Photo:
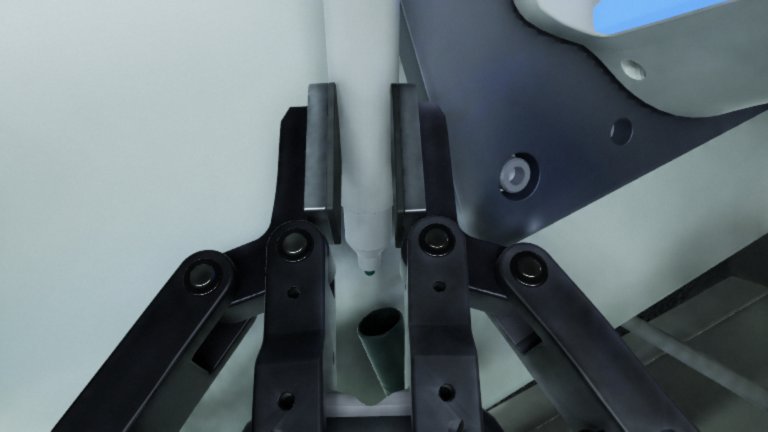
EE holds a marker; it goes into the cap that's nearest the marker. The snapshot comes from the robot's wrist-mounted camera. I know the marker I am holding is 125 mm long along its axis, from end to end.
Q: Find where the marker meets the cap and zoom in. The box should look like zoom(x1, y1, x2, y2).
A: zoom(290, 220, 470, 400)
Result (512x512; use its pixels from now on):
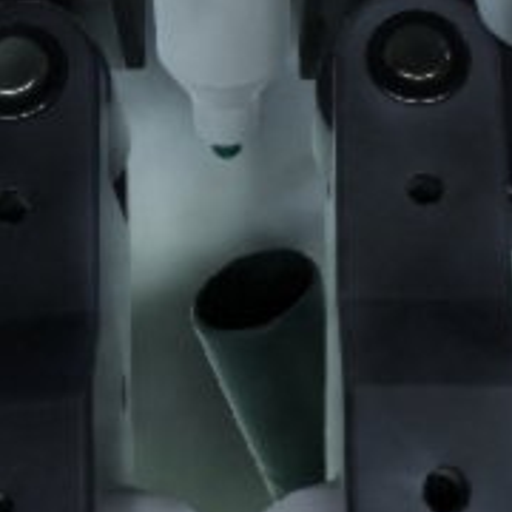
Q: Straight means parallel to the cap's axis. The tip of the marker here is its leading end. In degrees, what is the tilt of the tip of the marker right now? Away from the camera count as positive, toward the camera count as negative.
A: +16°
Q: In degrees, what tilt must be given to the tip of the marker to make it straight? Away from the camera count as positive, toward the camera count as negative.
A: -16°
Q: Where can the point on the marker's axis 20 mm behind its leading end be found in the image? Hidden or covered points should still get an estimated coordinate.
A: [223, 17]
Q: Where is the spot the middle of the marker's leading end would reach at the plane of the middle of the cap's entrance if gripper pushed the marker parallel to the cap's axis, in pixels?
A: [276, 273]
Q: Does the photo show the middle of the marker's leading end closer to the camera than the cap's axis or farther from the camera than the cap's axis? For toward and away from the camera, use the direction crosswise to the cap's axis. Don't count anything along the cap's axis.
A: farther
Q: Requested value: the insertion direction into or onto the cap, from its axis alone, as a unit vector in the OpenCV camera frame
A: [0.33, 0.87, 0.36]
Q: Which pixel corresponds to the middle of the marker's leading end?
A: [227, 154]
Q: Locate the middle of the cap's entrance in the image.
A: [254, 289]
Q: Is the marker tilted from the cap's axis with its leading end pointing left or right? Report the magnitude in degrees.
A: left, 16°
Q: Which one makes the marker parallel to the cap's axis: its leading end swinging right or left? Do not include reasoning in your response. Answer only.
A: right
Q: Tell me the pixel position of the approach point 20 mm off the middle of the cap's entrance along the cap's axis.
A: [197, 155]
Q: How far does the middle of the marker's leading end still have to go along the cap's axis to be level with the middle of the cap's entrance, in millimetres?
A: 17.9 mm
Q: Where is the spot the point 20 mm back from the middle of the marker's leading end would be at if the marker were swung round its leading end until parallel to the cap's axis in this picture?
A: [166, 9]
